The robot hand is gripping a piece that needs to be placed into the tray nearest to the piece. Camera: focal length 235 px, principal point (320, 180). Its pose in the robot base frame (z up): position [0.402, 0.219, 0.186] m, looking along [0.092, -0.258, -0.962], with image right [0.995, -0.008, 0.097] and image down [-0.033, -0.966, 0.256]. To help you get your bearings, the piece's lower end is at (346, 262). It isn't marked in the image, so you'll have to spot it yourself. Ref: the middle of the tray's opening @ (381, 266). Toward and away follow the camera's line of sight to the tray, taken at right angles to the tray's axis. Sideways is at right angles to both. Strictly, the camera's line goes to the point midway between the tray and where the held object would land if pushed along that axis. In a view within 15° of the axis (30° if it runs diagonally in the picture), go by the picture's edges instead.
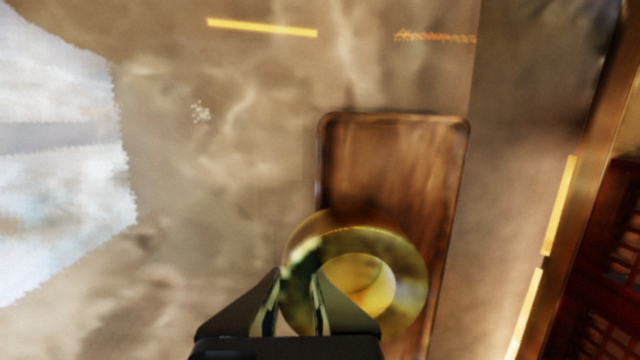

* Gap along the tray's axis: 7.7 mm
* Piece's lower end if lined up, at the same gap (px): (385, 271)
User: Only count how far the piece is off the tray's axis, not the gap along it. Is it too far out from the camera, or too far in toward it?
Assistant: Too far in toward the camera, 23.4 mm.
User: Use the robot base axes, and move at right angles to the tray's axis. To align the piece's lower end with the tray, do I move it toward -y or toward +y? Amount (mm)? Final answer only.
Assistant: 11.2 mm -y
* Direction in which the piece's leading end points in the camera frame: [-0.05, -0.29, 0.96]
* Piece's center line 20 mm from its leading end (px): (350, 280)
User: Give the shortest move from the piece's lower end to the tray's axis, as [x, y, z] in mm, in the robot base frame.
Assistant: [32.5, -11.2, 0.0]
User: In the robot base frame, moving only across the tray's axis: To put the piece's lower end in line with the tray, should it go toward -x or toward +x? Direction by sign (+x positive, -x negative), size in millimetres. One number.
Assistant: 32.5
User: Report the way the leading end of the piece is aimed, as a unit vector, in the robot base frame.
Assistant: [0.05, 0.04, -1.00]
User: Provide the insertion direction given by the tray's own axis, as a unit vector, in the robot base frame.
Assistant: [0.00, 0.00, -1.00]
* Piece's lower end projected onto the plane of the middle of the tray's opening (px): (344, 256)
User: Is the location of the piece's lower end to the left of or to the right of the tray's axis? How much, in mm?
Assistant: 25.2 mm left
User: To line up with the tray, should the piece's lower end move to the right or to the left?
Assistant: Right
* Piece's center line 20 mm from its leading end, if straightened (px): (351, 279)
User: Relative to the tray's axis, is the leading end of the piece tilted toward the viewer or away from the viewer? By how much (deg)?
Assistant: 1° toward
